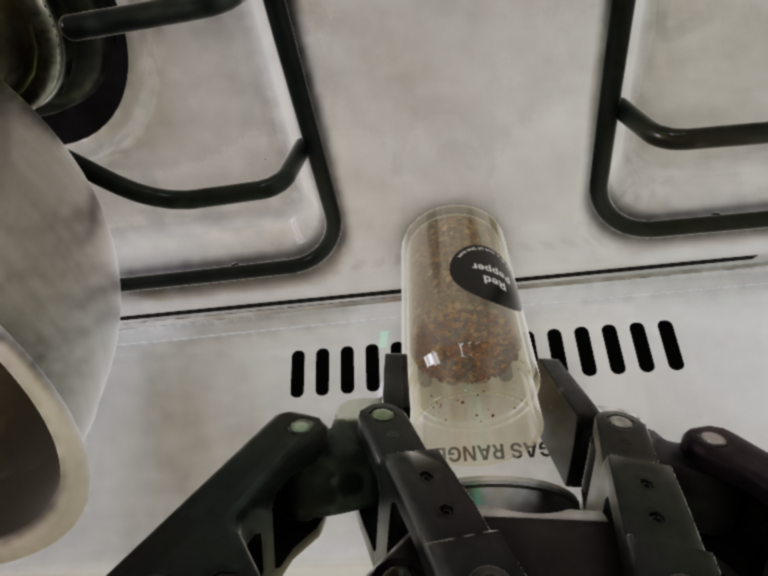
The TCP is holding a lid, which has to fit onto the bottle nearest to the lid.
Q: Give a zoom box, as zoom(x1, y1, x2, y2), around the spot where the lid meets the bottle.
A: zoom(340, 286, 630, 576)
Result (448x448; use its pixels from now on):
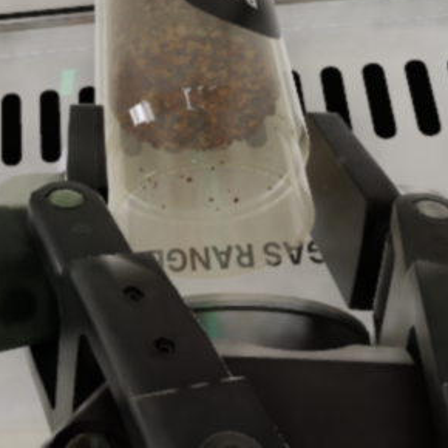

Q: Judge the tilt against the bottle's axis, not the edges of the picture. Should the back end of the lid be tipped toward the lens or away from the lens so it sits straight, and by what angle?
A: Toward the lens, 9°

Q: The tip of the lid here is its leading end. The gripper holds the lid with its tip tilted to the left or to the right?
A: The tip is tilted to the right.

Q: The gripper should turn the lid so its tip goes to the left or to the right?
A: So the tip goes to the left.
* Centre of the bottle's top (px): x=209, y=225
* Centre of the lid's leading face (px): x=225, y=342
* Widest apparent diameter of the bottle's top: 209 px
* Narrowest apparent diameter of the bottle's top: 119 px
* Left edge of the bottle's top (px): x=107, y=233
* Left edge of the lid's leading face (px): x=90, y=346
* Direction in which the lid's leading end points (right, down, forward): [0.03, -0.76, 0.65]

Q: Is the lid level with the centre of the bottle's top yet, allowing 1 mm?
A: No
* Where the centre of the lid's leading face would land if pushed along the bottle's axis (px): x=210, y=224
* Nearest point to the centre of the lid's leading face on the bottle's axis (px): x=224, y=342
